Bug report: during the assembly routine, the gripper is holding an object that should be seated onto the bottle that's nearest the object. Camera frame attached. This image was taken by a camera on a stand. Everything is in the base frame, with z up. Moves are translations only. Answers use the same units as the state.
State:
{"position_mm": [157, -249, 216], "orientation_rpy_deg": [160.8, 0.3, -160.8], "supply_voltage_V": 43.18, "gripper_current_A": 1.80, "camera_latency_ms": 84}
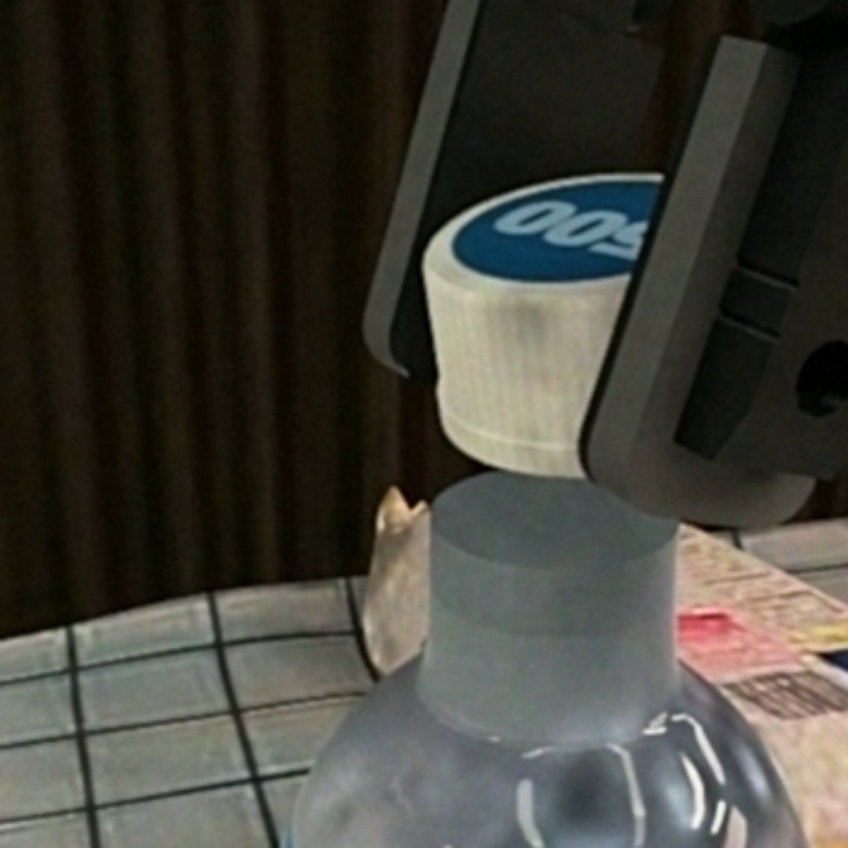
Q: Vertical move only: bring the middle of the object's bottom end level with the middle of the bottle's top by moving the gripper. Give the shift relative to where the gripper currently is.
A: [0, 0, -13]
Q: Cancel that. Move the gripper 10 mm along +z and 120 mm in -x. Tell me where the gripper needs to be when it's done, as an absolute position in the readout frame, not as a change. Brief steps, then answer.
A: Now at [157, -249, 216]
Move by [-120, 0, 10]
x: 157 - 120 = 37
y: -249 + 0 = -249
z: 216 + 10 = 226
Answer: [37, -249, 226]
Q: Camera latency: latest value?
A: 84 ms
